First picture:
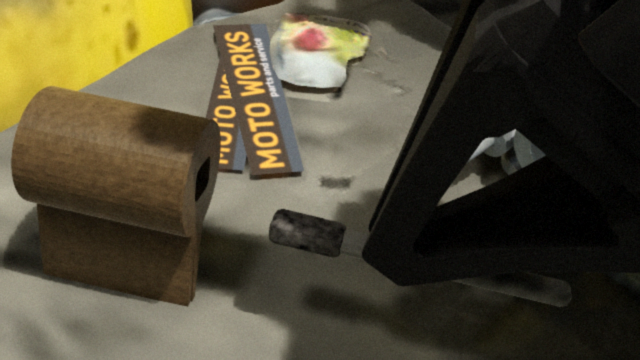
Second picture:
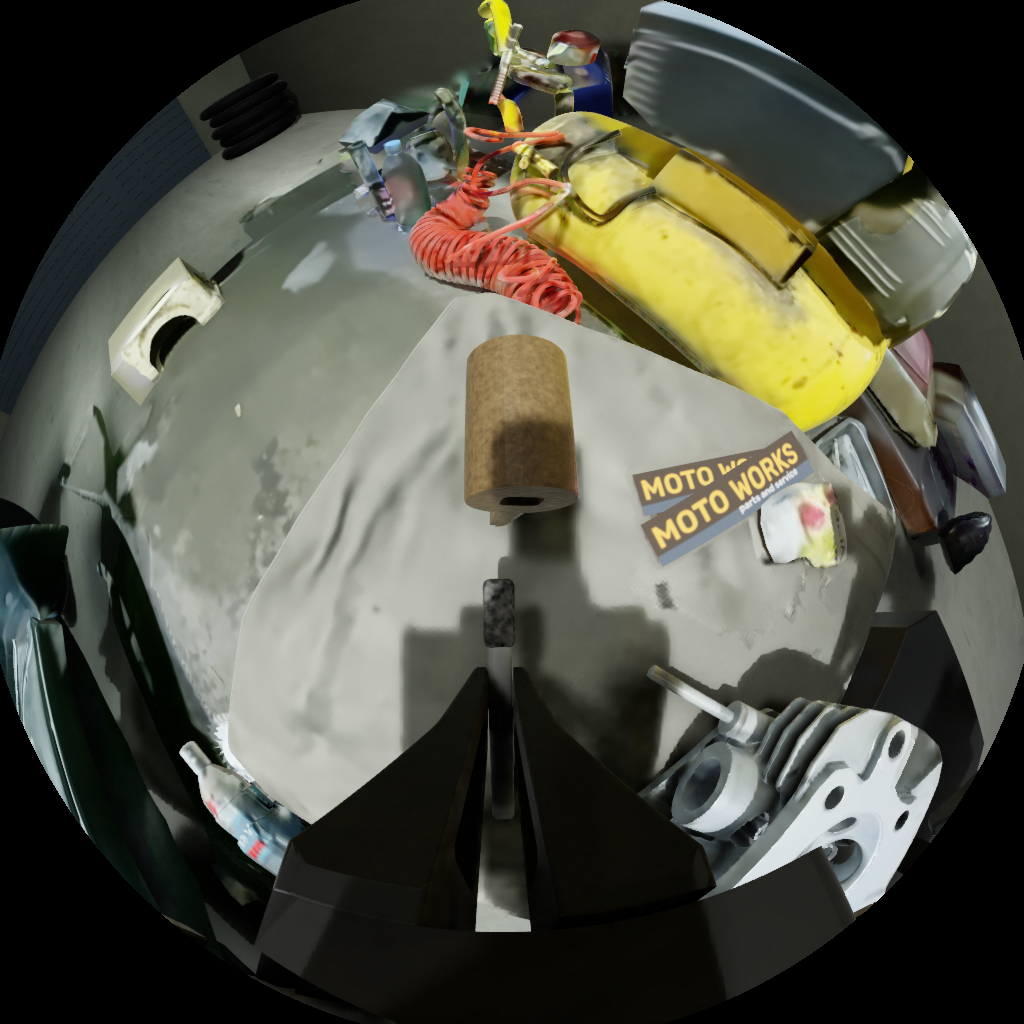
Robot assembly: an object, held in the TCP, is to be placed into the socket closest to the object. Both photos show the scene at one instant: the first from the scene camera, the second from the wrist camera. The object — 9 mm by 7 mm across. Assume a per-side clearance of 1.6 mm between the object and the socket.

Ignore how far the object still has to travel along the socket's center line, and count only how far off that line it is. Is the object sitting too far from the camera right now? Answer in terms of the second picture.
Yes

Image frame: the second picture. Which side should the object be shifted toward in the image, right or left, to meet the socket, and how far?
Right, 7.3 mm

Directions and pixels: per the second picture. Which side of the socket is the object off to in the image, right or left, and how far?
Left, 7.3 mm
